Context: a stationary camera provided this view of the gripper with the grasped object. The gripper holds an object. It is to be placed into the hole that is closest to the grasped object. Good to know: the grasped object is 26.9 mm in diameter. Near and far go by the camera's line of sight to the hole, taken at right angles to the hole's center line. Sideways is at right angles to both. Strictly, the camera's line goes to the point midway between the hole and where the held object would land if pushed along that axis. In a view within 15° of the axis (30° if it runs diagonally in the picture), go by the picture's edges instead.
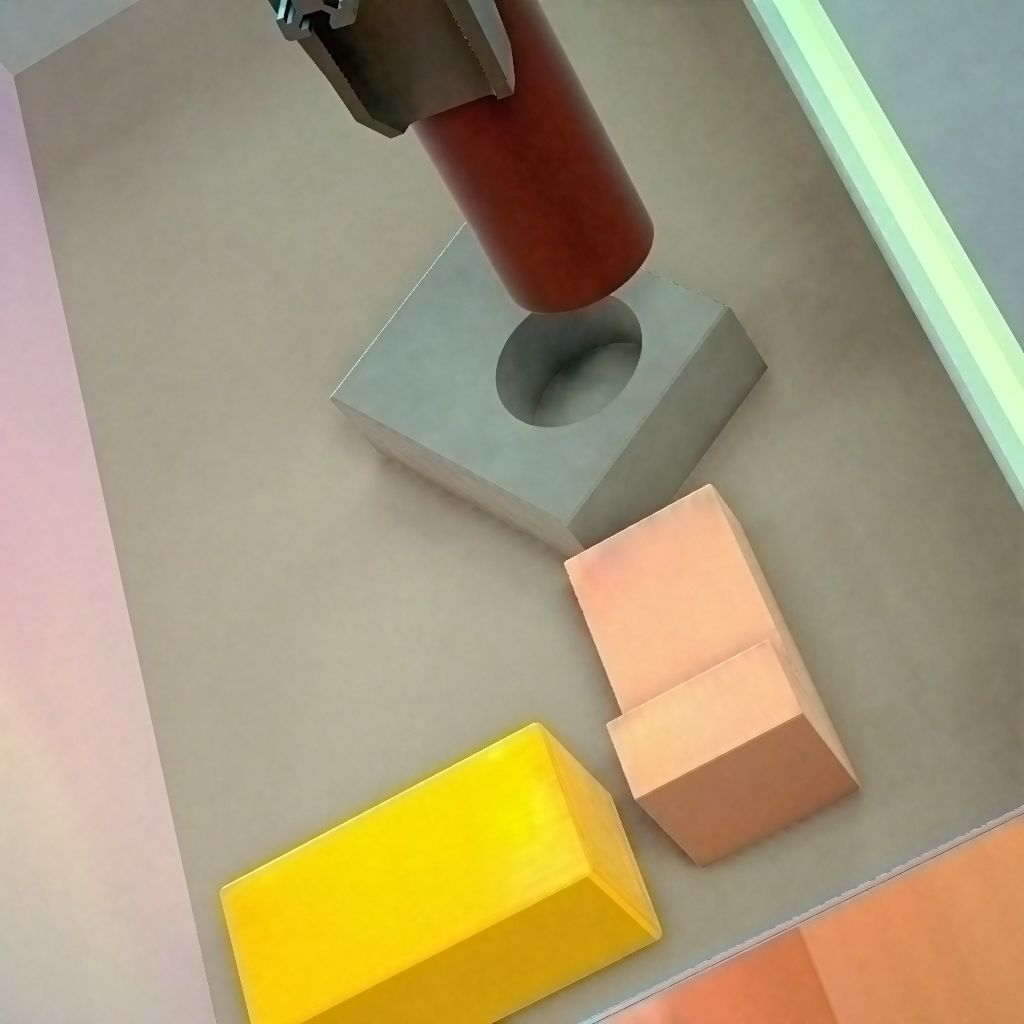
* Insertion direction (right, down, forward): [0.42, 0.49, 0.77]
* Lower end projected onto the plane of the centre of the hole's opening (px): [636, 338]
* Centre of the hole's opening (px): [568, 358]
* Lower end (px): [581, 259]
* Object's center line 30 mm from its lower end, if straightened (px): [505, 150]
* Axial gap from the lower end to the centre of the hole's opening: 24.4 mm
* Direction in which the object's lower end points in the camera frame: [0.42, 0.66, 0.63]
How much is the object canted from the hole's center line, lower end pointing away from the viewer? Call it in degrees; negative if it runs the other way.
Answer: -12
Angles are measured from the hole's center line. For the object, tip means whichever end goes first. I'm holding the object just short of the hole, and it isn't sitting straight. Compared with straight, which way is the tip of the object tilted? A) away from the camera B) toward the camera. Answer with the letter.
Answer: B
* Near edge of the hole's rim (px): [603, 408]
